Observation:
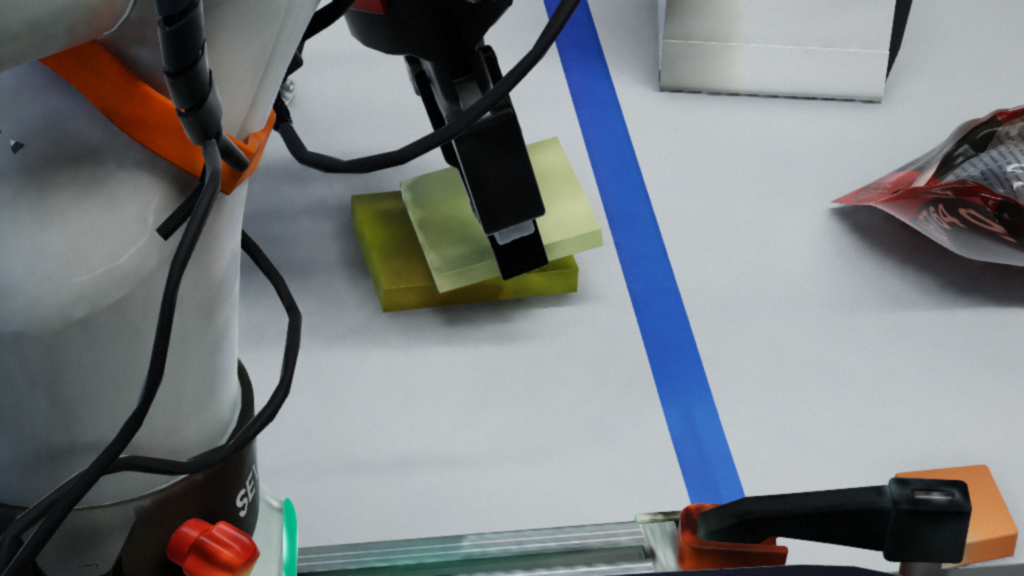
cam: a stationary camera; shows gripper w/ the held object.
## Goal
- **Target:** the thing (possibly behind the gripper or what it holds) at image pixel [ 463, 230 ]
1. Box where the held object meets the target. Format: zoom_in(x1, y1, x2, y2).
zoom_in(270, 0, 830, 560)
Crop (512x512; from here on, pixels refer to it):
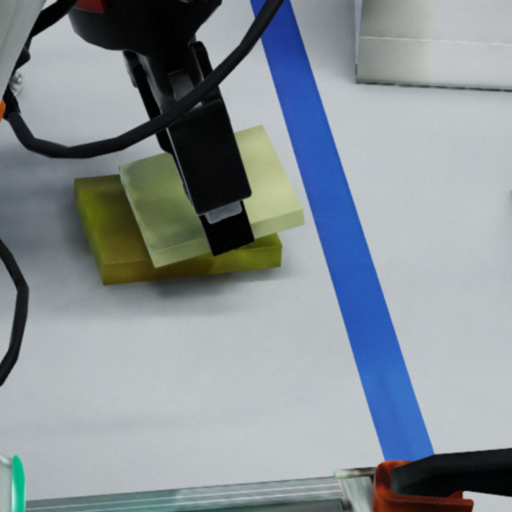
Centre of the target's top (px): (176, 211)
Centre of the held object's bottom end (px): (211, 202)
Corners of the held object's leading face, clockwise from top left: (120, 180), (264, 139), (305, 225), (155, 268)
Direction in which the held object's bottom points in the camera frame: [0.16, 0.77, 0.62]
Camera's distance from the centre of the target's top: 128.7 cm
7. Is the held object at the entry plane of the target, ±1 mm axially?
No
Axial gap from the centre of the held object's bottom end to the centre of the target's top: 17 mm
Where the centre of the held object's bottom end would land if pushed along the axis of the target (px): (209, 230)
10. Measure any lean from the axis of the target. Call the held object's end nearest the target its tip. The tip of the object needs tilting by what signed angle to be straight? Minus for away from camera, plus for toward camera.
+3°
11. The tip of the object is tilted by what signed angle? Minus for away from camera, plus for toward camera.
-3°
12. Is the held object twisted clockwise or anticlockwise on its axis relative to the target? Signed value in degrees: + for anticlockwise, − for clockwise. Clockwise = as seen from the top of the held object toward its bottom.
0
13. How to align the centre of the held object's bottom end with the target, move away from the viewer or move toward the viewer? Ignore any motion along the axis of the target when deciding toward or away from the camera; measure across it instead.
Away
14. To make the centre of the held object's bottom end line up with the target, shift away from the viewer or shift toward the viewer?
Away
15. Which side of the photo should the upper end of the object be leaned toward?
The right.
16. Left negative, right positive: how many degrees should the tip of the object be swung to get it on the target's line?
-11°
